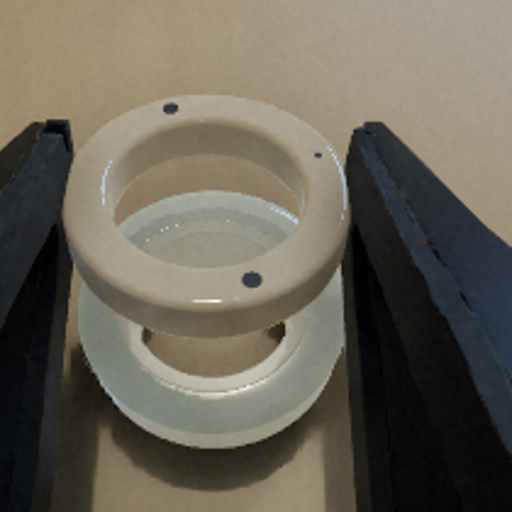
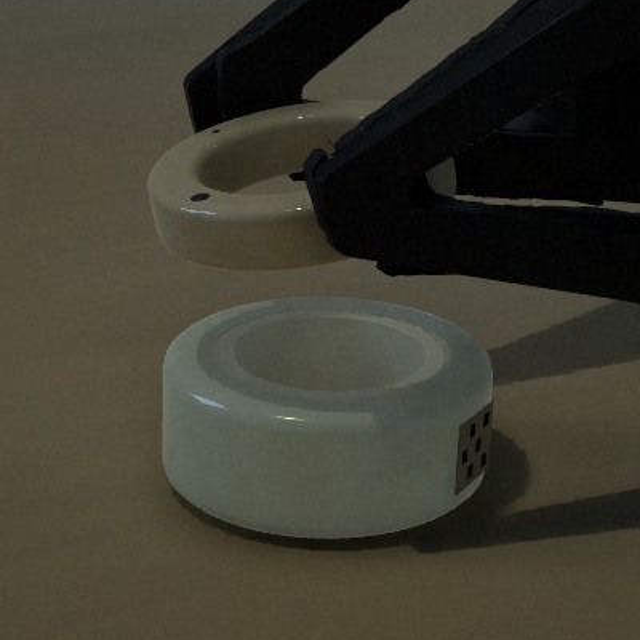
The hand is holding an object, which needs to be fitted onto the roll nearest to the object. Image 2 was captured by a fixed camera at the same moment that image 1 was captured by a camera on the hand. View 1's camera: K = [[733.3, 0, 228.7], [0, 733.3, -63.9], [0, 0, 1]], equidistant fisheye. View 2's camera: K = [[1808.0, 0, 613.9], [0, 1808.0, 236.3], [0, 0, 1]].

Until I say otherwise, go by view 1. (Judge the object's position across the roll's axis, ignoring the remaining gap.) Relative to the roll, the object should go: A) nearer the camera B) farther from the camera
A
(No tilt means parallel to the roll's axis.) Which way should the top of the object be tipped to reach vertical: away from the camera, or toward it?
toward
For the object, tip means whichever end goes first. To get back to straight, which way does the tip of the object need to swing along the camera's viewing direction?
Away from the camera
